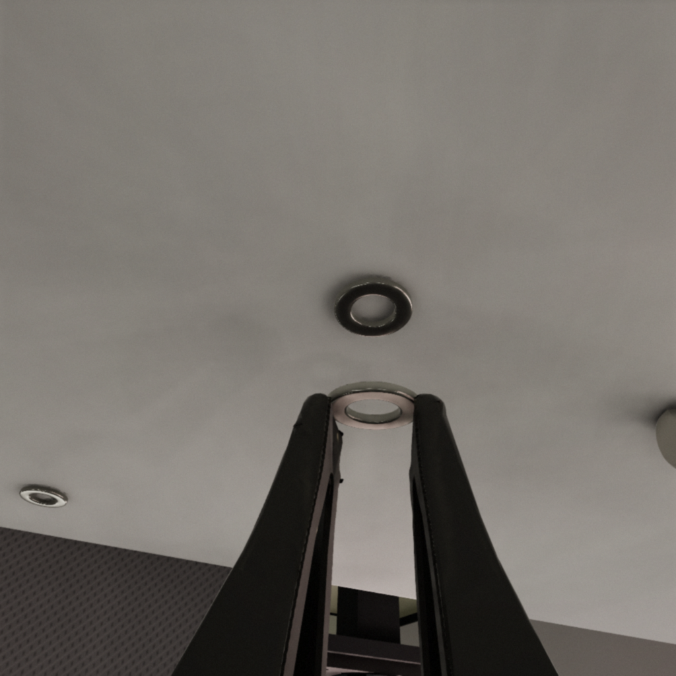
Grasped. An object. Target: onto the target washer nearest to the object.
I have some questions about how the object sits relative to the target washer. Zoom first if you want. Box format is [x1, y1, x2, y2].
[240, 210, 490, 460]
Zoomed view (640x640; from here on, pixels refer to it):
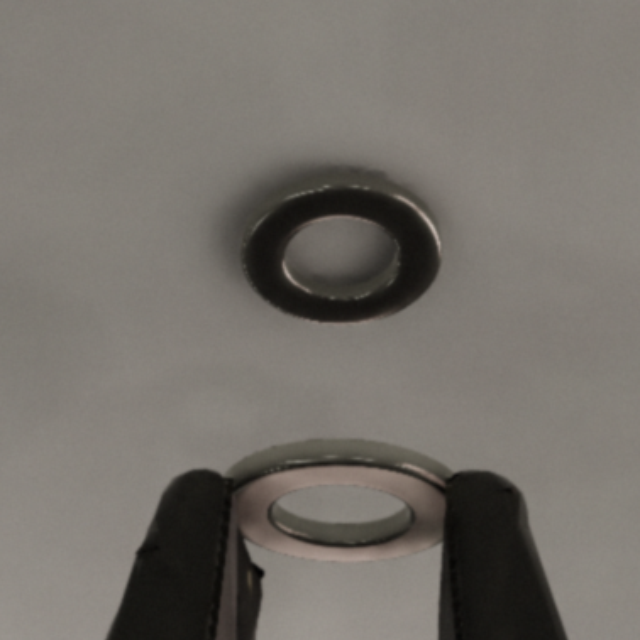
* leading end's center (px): (341, 494)
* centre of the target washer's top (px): (340, 261)
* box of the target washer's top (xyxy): [239, 186, 443, 327]
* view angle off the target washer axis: 46 degrees
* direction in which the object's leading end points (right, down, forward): [0.05, -0.84, 0.54]
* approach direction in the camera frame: [0.04, -0.75, 0.66]
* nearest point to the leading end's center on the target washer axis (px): (344, 513)
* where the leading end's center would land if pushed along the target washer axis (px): (338, 241)

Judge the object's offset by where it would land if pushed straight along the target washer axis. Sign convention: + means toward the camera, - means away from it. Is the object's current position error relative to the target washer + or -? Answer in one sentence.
The error is +.

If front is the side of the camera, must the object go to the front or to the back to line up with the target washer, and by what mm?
To the back, 3 mm.

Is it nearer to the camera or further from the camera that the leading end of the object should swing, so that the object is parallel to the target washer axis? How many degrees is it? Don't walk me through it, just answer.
further, 8 degrees

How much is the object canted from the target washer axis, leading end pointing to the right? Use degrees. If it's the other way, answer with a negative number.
+2
